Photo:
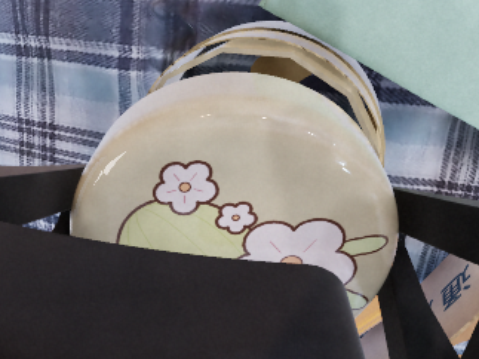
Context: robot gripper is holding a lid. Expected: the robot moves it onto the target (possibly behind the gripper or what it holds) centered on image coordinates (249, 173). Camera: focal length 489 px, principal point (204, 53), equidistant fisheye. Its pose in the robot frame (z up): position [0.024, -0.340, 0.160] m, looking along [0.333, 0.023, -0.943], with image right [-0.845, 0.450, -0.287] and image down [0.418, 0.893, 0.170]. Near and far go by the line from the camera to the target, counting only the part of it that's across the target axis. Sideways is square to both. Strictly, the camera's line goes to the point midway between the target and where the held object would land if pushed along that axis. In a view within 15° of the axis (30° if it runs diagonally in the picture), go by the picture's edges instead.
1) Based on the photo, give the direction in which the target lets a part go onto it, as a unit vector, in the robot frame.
[0.00, 0.00, -1.00]

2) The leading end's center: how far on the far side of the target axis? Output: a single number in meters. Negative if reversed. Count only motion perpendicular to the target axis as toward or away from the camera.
0.0060

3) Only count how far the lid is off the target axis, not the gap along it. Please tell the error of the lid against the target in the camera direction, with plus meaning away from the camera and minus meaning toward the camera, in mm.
+6.0 mm

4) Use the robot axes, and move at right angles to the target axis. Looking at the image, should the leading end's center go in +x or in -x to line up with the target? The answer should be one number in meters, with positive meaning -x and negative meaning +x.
0.0036

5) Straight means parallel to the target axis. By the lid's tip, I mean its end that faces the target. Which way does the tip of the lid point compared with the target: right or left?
Left

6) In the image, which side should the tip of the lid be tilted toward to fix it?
Right

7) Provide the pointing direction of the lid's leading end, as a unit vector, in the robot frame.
[0.15, -0.18, -0.97]
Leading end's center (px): (234, 216)
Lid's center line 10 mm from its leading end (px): (233, 240)
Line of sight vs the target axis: 26.4 deg
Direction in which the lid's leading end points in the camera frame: [0.07, -0.27, 0.96]
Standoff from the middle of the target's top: 0.0130 m
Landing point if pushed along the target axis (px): (245, 193)
